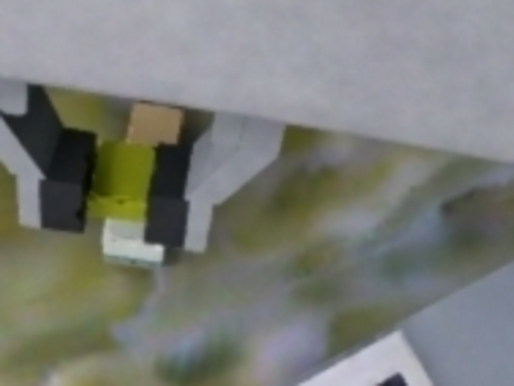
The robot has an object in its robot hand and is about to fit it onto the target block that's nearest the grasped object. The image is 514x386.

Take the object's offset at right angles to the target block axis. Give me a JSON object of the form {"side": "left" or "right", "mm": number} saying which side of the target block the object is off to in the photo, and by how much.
{"side": "left", "mm": 4}
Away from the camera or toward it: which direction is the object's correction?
Away from the camera.
